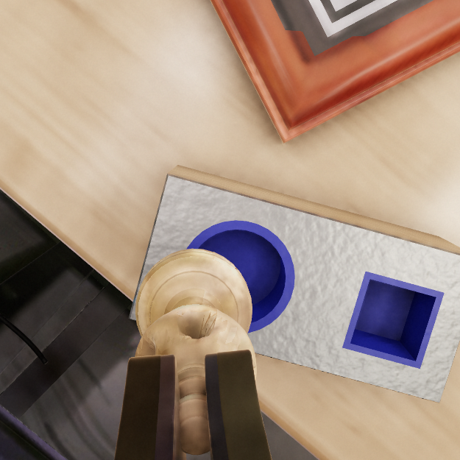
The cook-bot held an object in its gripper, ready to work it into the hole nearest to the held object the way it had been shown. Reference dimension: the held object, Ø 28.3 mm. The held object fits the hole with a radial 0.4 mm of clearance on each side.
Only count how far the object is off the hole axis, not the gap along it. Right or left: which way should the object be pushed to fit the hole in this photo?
It should be pushed to the right.

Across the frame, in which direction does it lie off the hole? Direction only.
left

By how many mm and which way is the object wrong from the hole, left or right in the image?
11.3 mm left

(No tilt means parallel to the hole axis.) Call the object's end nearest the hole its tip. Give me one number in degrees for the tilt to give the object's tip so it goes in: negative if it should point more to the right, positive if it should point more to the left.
-3°

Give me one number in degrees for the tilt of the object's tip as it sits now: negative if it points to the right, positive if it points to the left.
+3°

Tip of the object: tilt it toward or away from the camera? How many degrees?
Toward, 4°

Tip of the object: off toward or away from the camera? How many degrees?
Away, 4°

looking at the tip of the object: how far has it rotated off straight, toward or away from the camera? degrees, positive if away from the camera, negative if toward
+4°
